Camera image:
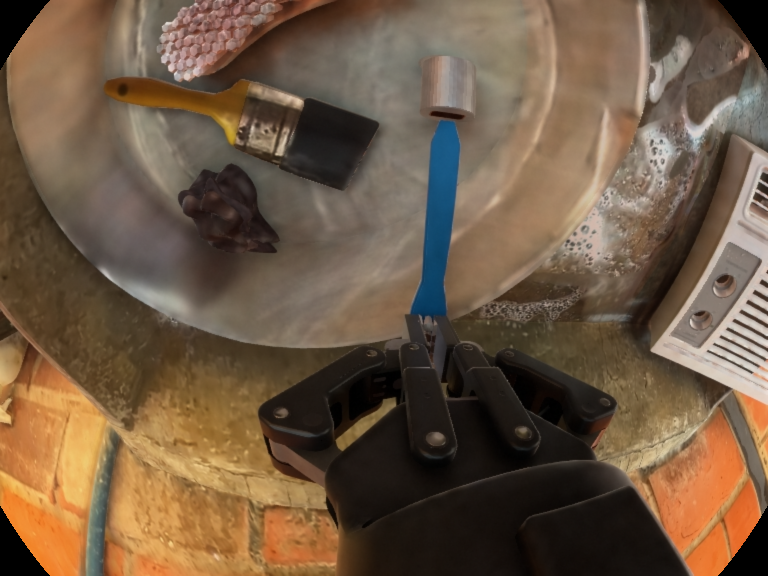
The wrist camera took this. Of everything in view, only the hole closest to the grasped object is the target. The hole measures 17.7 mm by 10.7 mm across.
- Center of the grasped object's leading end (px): (447, 121)
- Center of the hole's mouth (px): (447, 115)
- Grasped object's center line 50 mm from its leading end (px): (440, 212)
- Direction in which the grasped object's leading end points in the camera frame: [0.06, -0.95, -0.32]
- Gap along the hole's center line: 4.6 mm
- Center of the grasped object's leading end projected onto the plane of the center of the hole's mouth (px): (447, 113)
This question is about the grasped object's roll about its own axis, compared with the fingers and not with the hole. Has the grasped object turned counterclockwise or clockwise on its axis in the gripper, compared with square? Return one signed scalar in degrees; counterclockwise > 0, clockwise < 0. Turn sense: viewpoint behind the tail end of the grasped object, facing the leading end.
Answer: +10
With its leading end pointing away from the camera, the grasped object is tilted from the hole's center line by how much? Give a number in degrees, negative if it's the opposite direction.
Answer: -1
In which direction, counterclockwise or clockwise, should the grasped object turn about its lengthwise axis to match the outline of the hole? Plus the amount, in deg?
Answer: Clockwise, 9 degrees
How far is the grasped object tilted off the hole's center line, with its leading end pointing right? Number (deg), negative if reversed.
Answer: 0
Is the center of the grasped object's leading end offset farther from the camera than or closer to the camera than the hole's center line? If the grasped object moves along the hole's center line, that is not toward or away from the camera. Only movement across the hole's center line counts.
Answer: Closer
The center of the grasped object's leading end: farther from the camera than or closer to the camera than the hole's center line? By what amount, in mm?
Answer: Closer, 3.4 mm
